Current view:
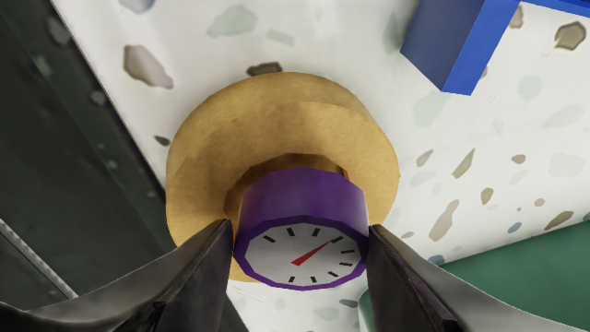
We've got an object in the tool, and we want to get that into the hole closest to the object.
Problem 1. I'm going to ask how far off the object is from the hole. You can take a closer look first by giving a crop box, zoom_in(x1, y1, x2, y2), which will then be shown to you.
zoom_in(160, 50, 440, 330)
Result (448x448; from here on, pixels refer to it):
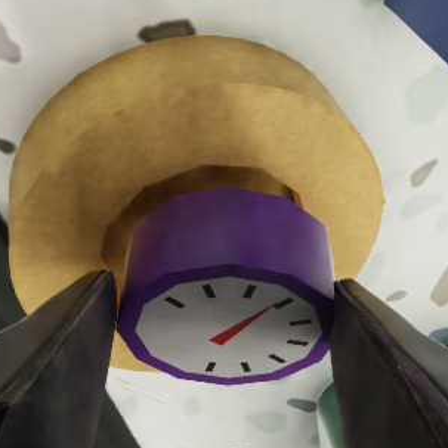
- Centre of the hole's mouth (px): (206, 251)
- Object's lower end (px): (229, 256)
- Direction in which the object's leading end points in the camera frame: [0.02, -0.72, 0.69]
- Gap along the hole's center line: 8.4 mm
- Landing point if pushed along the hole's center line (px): (220, 233)
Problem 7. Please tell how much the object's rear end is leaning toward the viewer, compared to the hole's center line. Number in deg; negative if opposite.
-5
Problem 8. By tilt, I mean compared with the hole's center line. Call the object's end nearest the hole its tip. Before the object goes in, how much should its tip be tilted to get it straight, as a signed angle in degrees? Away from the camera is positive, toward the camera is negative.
+5°
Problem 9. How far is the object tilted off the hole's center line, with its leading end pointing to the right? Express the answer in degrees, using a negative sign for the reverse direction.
16
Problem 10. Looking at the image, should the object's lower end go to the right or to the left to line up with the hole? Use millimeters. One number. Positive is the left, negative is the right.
4.6
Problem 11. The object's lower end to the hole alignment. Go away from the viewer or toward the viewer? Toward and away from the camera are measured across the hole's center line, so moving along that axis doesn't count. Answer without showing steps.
Away
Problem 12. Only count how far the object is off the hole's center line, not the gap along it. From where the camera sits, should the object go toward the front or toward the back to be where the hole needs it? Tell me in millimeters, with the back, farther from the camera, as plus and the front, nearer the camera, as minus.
+4.4 mm
